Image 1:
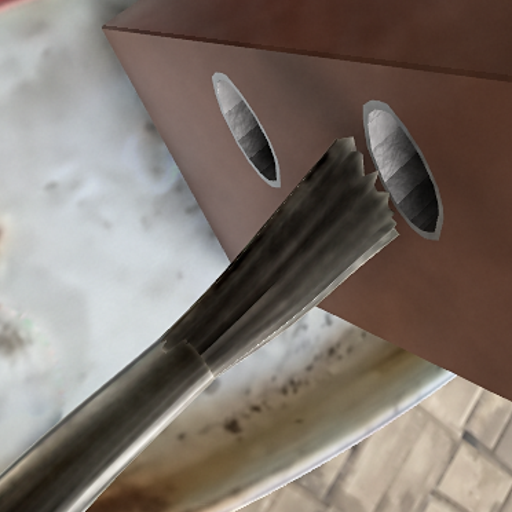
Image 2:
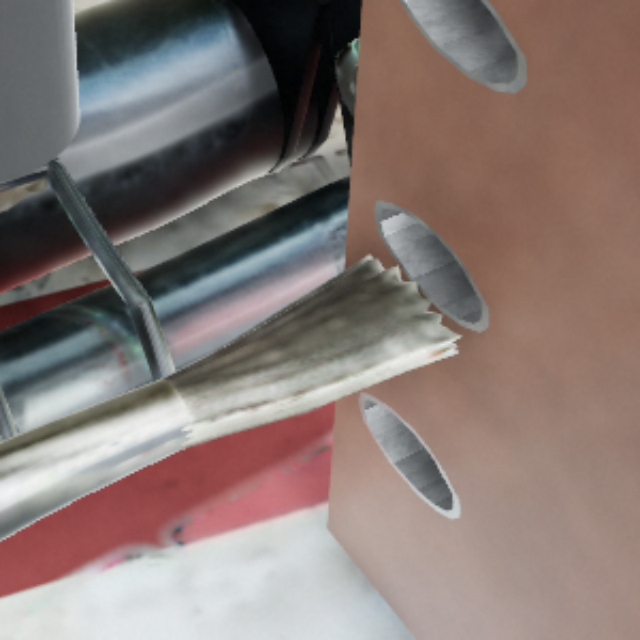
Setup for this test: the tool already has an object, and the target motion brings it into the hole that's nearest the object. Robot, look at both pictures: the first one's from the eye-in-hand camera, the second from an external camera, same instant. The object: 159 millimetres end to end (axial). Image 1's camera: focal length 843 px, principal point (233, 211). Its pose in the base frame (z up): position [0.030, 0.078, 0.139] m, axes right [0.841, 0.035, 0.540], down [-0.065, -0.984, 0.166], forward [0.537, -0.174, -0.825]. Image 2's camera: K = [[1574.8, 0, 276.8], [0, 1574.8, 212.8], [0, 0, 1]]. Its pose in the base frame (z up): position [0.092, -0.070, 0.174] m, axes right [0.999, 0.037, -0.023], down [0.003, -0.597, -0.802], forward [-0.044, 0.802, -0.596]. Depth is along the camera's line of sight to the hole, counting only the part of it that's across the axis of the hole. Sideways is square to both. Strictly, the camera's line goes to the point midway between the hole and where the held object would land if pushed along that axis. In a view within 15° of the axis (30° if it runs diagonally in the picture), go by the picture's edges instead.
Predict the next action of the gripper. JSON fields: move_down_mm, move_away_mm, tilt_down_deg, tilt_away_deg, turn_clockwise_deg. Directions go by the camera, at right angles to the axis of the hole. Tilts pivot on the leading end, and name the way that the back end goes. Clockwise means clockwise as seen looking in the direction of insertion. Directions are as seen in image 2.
{"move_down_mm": -3.3, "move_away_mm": -2.3, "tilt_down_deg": 0, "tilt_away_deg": -1, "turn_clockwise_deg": 0}
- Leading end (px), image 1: (373, 183)
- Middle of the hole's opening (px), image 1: (404, 173)
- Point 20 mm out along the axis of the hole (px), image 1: (287, 281)
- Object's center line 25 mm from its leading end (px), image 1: (224, 315)
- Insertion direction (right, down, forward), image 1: [0.71, -0.61, 0.35]
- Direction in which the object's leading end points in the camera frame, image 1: [0.72, -0.60, 0.34]
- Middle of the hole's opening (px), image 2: (429, 263)
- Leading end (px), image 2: (418, 301)
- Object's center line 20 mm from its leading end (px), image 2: (262, 369)
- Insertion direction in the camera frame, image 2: [0.85, -0.33, 0.42]
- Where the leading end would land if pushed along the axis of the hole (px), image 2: (432, 295)
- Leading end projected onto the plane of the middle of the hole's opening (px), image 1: (383, 174)

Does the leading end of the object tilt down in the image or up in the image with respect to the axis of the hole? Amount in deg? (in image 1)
1° down
